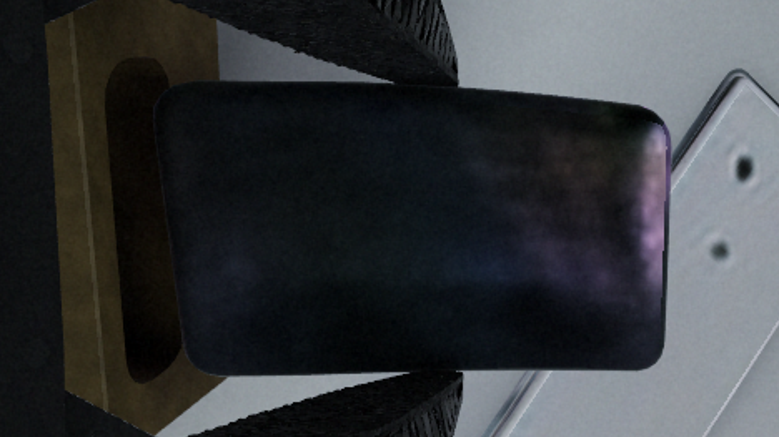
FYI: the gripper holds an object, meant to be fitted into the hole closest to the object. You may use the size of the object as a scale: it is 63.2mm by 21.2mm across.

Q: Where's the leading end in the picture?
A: x=172, y=227
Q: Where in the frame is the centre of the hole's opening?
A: x=148, y=223
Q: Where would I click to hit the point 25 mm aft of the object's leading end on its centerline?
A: x=300, y=230
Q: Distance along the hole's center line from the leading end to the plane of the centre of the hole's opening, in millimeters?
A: 4.5 mm
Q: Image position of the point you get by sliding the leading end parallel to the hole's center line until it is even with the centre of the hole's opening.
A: x=148, y=225
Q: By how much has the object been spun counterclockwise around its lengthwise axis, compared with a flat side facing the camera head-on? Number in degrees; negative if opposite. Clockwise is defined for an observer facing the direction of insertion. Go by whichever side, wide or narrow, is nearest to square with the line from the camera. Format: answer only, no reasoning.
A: +10.0
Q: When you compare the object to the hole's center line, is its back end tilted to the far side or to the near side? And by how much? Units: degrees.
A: 3.2° to the far side
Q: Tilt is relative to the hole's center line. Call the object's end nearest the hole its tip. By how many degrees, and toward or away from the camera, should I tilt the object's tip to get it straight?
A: 3.2 degrees, away from the camera.
